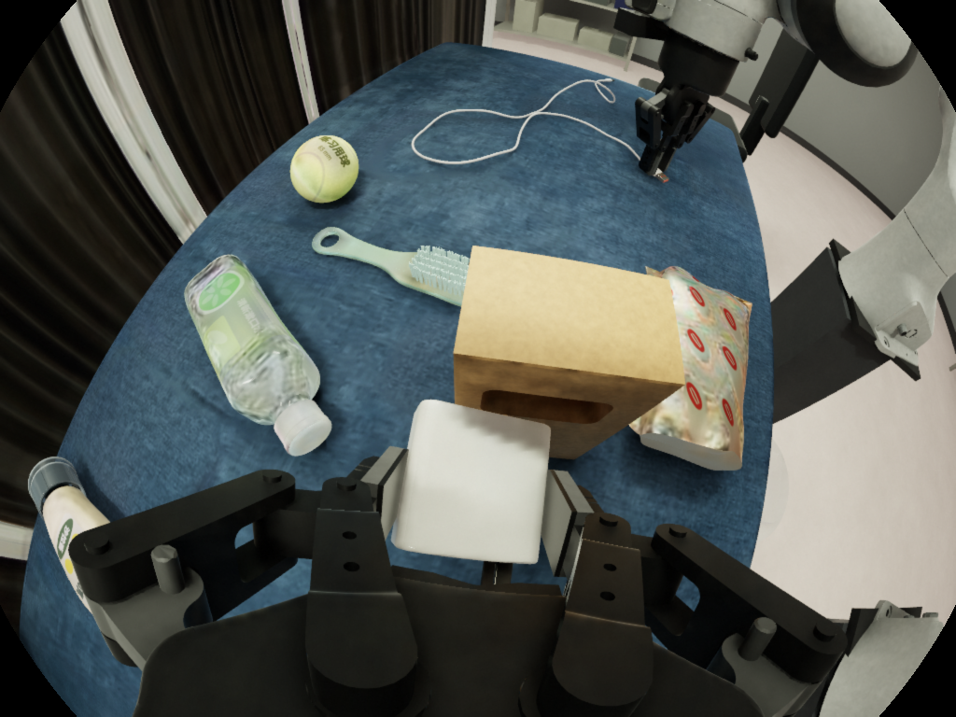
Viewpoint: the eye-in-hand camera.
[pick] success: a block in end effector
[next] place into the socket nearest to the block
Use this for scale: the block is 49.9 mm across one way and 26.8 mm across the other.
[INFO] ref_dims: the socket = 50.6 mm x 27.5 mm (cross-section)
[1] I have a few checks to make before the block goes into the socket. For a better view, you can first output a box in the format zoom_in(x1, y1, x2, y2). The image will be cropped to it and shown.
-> zoom_in(270, 247, 740, 717)
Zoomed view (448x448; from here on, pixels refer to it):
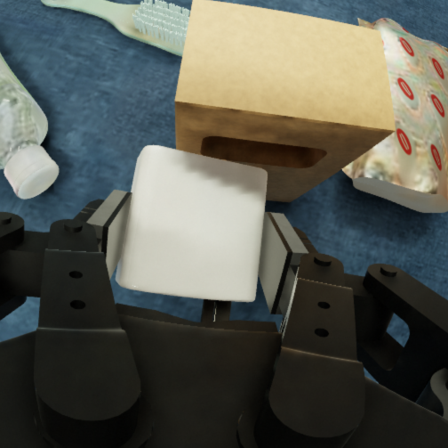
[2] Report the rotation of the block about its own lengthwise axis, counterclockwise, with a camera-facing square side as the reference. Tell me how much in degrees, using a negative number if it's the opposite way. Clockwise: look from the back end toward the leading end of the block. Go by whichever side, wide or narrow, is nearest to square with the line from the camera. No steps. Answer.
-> -16
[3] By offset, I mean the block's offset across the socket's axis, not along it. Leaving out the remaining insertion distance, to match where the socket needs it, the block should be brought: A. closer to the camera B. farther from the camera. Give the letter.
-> B
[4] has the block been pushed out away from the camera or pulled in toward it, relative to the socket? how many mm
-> pulled in toward the camera, 3.0 mm
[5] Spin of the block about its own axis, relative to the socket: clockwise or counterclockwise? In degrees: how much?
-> clockwise, 15°
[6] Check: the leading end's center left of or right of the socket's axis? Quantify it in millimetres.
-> left, 23.9 mm
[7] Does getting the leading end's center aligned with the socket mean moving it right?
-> yes
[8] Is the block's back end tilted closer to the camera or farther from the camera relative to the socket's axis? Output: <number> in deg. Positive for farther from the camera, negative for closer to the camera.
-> 0
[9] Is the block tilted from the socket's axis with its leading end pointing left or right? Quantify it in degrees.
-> right, 1°
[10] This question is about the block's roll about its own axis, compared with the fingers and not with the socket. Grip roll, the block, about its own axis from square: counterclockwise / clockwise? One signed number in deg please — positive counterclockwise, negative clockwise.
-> -14
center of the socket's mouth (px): (262, 154)
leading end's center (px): (201, 165)
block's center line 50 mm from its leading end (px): (183, 291)
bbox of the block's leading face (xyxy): [135, 141, 273, 182]
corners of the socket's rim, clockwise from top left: (203, 134), (332, 150), (308, 169), (199, 156)
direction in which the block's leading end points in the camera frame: [0.13, -0.89, 0.43]
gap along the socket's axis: 8.0 mm
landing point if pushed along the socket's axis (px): (204, 146)
